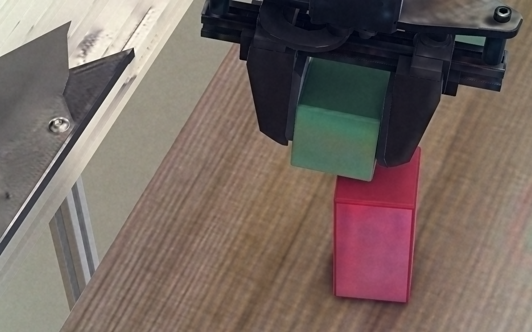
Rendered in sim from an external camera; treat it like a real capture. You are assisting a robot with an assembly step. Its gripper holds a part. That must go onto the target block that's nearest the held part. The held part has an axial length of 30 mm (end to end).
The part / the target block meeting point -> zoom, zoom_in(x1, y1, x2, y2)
zoom_in(230, 10, 500, 280)
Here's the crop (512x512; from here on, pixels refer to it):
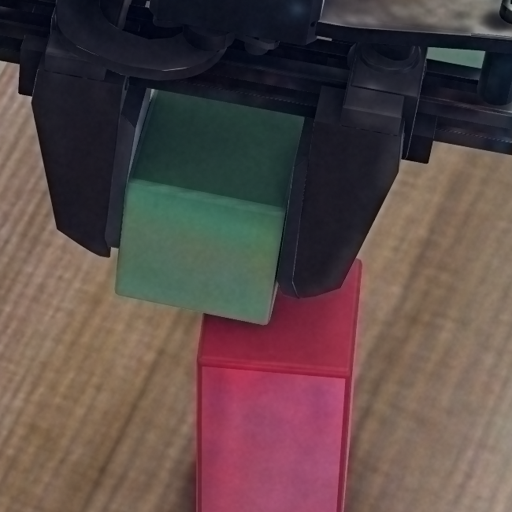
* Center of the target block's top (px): (280, 307)
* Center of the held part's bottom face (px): (204, 258)
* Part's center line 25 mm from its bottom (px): (217, 162)
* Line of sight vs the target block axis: 39.2 deg
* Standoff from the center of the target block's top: 8 mm
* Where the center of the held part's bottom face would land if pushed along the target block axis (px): (204, 284)

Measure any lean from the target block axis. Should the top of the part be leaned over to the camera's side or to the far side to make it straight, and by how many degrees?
To the camera's side, 4.6 degrees.

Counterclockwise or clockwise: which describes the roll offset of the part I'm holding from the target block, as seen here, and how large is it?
Clockwise, 4.8°.

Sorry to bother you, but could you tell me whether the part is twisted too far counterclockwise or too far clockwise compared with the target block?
Clockwise

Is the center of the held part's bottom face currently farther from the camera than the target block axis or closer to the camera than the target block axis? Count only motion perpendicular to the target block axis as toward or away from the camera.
Farther

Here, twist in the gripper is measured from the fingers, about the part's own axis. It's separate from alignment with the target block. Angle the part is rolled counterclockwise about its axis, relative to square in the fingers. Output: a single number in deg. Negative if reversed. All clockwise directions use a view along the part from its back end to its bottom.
-0.7

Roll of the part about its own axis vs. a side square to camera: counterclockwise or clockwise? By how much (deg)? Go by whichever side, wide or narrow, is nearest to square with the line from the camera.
Clockwise, 5.1 deg

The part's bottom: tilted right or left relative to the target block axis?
Left

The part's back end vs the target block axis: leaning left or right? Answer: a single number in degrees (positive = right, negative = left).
5.2
